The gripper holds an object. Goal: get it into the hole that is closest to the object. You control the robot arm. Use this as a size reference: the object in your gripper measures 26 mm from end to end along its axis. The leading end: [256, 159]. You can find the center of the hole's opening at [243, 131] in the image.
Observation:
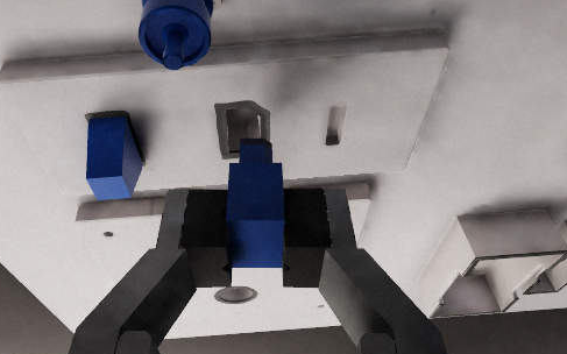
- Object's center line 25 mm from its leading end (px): [256, 242]
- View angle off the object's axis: 49°
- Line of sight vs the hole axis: 46°
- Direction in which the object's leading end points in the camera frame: [0.03, -0.73, 0.68]
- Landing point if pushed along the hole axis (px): [252, 124]
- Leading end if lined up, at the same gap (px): [246, 167]

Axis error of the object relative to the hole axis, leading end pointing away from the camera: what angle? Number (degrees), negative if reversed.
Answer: 1

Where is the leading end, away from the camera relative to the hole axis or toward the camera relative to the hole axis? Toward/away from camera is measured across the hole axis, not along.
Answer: Toward
